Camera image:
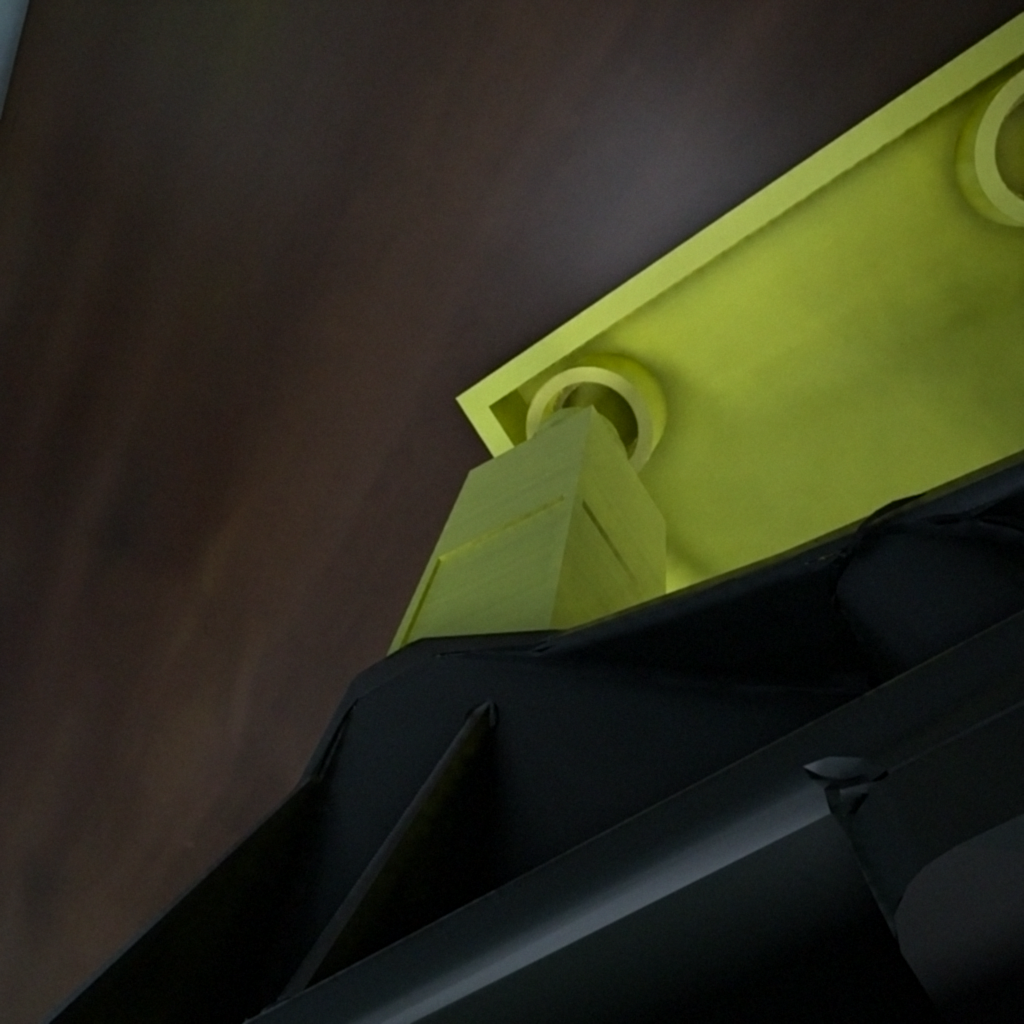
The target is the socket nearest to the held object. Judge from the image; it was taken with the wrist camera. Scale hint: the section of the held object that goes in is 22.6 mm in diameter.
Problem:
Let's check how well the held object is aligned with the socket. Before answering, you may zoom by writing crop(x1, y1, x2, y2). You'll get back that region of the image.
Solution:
crop(330, 300, 650, 620)
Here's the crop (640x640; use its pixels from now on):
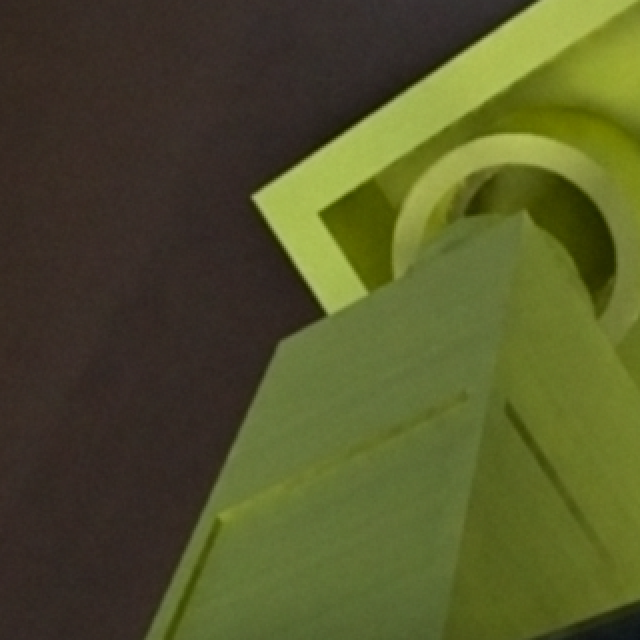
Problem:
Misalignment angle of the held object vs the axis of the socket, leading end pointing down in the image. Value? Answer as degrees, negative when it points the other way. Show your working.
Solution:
Leading end at [494, 293]
50 mm back along its center line: [447, 513]
If it were straight, that would be at [369, 422]
The difference has a component of 87.8 px down in the image
At about 10.32 px/mm, that's 87.8 / 10.32 = 8.5 mm
Its back end leans asin(8.5 / 50) = 10° that way, so its leading end points up in the image
=> -10
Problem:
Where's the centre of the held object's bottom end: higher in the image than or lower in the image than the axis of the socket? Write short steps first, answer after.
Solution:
Leading end at [494, 293], socket at [516, 263]
Gap along the axis ≈ 12.5 mm
Pushed straight in, it lands at [517, 269]
Its miss has a component of 6.2 px down in the image
Scale that way ≈ 7.93 px/mm
Offset = 6.2 / 7.93 = 0.8 mm
=> lower
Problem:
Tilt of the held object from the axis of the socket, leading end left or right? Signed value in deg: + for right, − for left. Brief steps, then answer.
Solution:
Leading end at [494, 293]
50 mm back along its center line: [447, 513]
If it were straight, that would be at [369, 422]
The difference has a component of 75.6 px right
At about 10.62 px/mm, that's 75.6 / 10.62 = 7.1 mm
Its back end leans asin(7.1 / 50) = 8° that way, so its leading end points left
=> -8
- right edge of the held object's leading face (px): [583, 294]
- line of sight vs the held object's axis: 24°
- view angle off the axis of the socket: 18°
